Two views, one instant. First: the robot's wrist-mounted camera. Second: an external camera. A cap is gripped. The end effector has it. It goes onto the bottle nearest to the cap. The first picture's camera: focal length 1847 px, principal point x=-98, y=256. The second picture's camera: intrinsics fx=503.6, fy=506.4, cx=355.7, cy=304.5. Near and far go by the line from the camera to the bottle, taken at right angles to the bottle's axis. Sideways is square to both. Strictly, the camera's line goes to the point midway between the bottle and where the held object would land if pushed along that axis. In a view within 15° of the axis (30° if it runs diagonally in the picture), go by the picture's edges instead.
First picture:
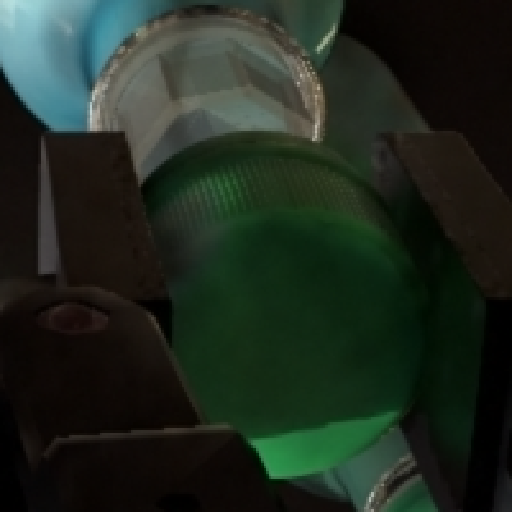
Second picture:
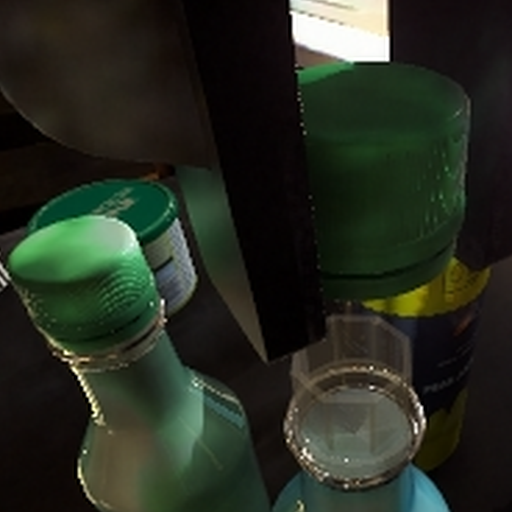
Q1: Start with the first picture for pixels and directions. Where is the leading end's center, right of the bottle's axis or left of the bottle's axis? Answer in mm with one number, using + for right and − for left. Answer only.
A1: -0.5

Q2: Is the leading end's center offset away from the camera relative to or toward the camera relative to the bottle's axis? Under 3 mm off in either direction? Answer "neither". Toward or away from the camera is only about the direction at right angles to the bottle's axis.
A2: neither

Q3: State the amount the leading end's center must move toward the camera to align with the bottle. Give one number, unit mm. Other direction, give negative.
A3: -2.2

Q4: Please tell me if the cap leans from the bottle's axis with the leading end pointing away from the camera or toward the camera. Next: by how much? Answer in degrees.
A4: Toward, 1°
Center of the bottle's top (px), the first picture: x=227, y=180
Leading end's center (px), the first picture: x=247, y=256
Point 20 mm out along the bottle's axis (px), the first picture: x=255, y=260
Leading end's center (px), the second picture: x=360, y=240
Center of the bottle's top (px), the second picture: x=351, y=355
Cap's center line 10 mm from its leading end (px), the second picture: x=357, y=171
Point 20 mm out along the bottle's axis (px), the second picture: x=346, y=256
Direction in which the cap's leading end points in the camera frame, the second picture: [0.04, 0.74, 0.67]
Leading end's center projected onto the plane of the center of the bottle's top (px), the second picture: x=364, y=359
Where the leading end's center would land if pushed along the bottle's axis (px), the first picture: x=215, y=163

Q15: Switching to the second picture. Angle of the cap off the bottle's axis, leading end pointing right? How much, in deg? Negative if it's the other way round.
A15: 1
